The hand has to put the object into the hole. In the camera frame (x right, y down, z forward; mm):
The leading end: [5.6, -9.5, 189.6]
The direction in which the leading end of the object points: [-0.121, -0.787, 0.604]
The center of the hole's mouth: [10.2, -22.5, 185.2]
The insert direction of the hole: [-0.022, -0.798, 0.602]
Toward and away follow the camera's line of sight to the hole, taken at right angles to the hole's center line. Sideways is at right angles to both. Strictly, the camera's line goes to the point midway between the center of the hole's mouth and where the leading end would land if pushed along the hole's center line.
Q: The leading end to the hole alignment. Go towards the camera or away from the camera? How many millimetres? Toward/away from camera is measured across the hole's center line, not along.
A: Towards, 10.9 mm
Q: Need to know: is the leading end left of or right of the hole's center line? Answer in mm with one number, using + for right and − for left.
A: -5.6
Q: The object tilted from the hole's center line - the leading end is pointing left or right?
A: Left
